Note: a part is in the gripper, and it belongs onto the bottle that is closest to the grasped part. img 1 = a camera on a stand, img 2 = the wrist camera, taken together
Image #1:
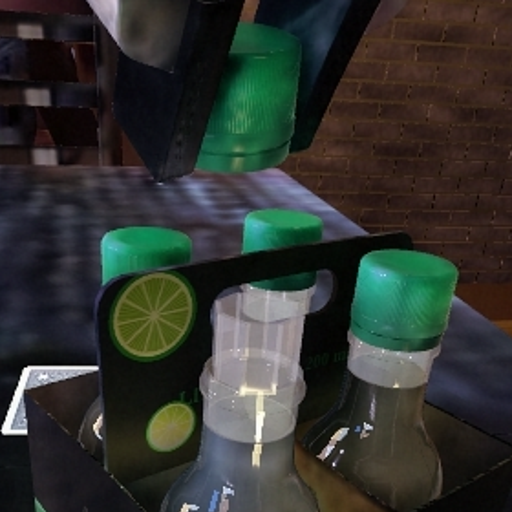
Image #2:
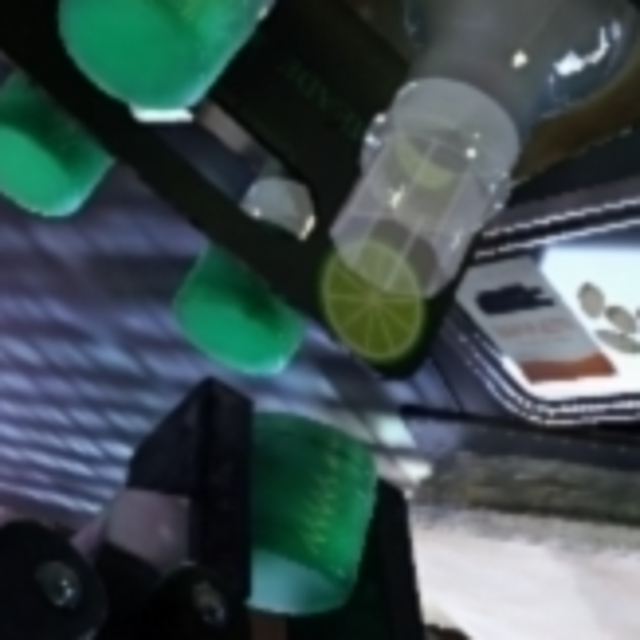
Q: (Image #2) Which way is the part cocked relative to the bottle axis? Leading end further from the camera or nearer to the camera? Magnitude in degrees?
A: Further, 7 degrees

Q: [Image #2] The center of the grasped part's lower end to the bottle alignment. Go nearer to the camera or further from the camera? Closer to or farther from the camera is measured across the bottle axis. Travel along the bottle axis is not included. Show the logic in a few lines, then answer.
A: Image #2: leading end at (294, 456), bottle at (390, 254)
Image #1: leading end at (227, 147), bottle at (259, 308)
Let g be the gap along the axis, d the offset away from image #2's camera, and s the offset to the right in image #2
s ≈ 1.2 mm
In image #2 it looks 33.2 mm out along the axis: 0.83 g + 0.56 d = 33.2
In image #1 it looks -9.4 mm across the axis (right is positive): -0.9 d - 0.43 s = -9.4
Solving: g = 33.3 mm, d = 9.9 mm
Final answer: Nearer

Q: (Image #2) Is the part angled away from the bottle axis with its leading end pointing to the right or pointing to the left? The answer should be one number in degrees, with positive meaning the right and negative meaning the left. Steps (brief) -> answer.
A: Leading end at (294, 456)
20 mm back along its center line: (262, 576)
If it were straight, that would be at (234, 570)
The difference has a component of 27.0 px to the right
At about 7.07 px/mm, that's 27.0 / 7.07 = 3.8 mm
Its rear end leans asin(3.8 / 20) = 11° that way, so its leading end points to the left
Final answer: -11
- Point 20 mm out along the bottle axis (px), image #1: (266, 219)
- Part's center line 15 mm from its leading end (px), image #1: (232, 69)
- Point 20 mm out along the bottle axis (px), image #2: (338, 355)
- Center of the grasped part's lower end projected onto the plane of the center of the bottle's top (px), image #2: (381, 287)
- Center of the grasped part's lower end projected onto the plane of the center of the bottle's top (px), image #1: (219, 299)

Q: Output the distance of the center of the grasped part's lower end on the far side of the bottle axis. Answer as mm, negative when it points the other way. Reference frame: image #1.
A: +3.5

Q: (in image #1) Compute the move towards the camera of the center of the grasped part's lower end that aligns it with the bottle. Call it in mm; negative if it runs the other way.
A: +3.5

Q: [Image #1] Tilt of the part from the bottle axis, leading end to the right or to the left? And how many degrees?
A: Left, 1 degree
